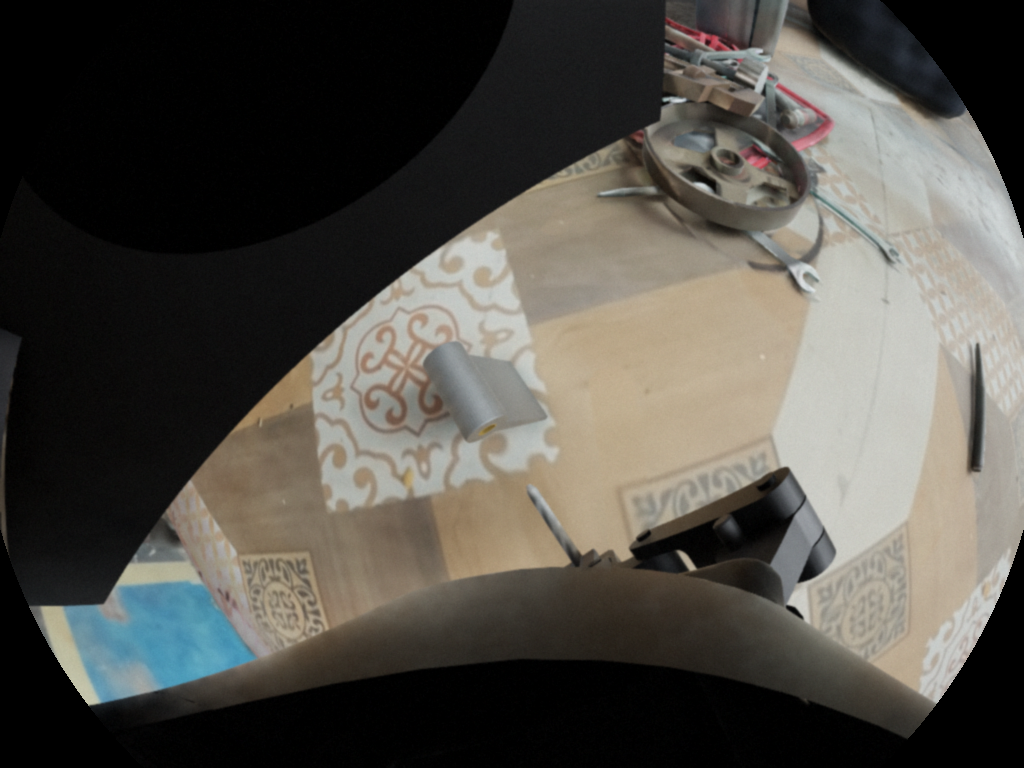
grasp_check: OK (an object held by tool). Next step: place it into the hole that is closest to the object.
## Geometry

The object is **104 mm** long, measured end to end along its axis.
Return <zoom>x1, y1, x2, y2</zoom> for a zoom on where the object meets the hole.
<zoom>450, 380, 620, 550</zoom>
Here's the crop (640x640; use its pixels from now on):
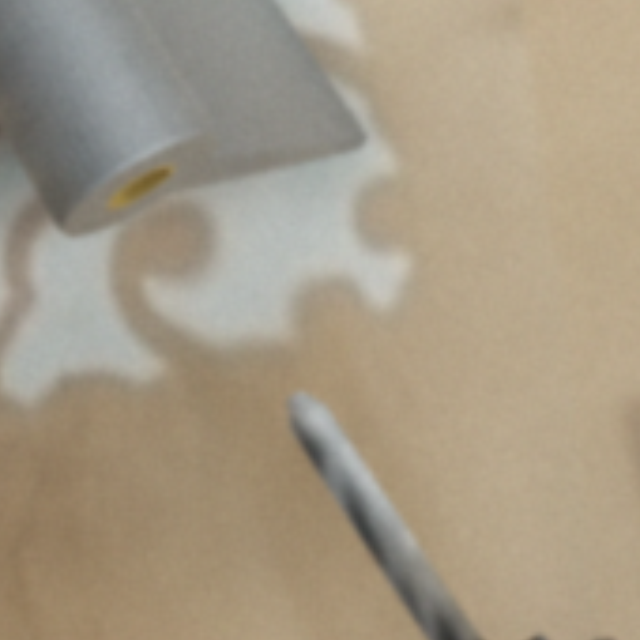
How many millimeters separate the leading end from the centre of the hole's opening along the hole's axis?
33 mm
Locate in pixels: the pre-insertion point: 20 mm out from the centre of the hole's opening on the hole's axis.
(224, 319)
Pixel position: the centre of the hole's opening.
(141, 187)
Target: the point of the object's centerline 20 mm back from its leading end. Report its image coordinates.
(383, 531)
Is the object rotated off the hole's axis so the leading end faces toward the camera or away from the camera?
Away
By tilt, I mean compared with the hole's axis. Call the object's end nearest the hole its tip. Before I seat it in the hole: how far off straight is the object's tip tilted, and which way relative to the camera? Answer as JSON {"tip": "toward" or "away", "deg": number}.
{"tip": "away", "deg": 5.2}
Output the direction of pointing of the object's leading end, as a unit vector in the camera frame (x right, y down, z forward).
[-0.52, -0.76, 0.39]
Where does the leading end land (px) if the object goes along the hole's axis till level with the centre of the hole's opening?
(155, 177)
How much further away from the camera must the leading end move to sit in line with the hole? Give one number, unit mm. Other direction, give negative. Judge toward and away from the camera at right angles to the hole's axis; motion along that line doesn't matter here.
1
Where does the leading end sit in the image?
(293, 395)
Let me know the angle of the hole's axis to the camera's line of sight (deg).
75.9
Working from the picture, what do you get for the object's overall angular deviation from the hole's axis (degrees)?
5.2
